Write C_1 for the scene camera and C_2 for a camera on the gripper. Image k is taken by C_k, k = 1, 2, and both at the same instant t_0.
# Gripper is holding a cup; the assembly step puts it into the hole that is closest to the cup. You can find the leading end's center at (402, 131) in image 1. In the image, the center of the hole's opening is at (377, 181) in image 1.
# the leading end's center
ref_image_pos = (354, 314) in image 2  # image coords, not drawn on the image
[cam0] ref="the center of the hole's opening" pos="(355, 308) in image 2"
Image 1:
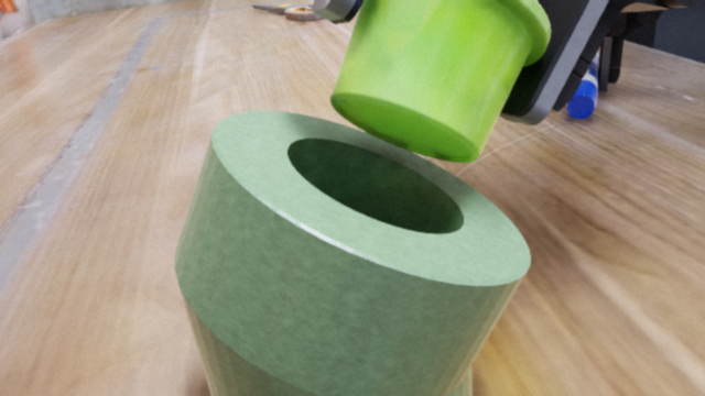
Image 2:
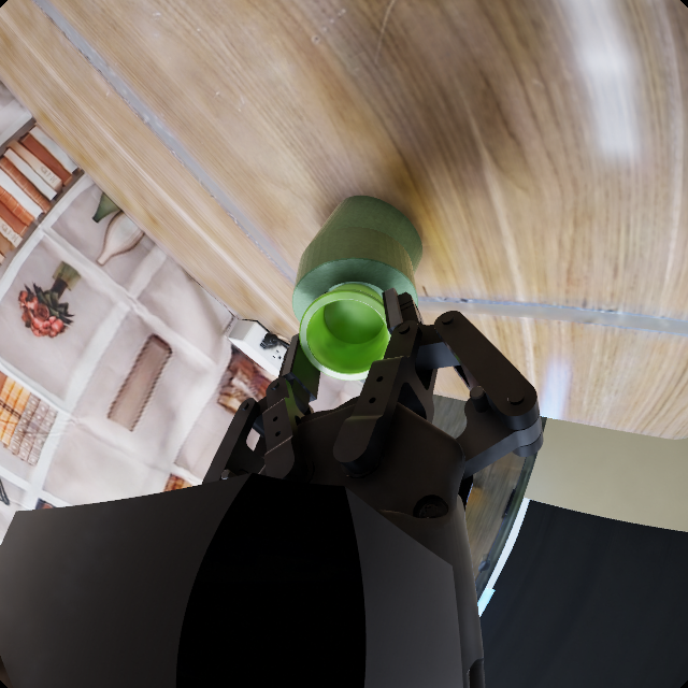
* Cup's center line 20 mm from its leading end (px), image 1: (431, 60)
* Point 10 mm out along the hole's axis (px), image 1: (393, 145)
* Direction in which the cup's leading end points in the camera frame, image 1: [-0.38, 0.92, -0.10]
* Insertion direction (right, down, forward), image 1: [-0.37, 0.86, 0.36]
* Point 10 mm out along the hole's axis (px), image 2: (354, 319)
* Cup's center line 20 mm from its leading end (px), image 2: (350, 327)
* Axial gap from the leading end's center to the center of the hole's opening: 12.4 mm
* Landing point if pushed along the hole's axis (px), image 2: (354, 300)
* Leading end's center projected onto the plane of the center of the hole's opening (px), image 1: (383, 174)
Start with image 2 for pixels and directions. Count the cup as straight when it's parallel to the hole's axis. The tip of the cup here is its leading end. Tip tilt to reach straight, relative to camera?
26° toward the camera.
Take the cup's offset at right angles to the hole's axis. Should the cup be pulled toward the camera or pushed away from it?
pushed
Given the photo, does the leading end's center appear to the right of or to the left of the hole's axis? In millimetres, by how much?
0.4 mm left
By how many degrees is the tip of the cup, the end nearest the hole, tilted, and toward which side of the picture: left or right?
6° to the right
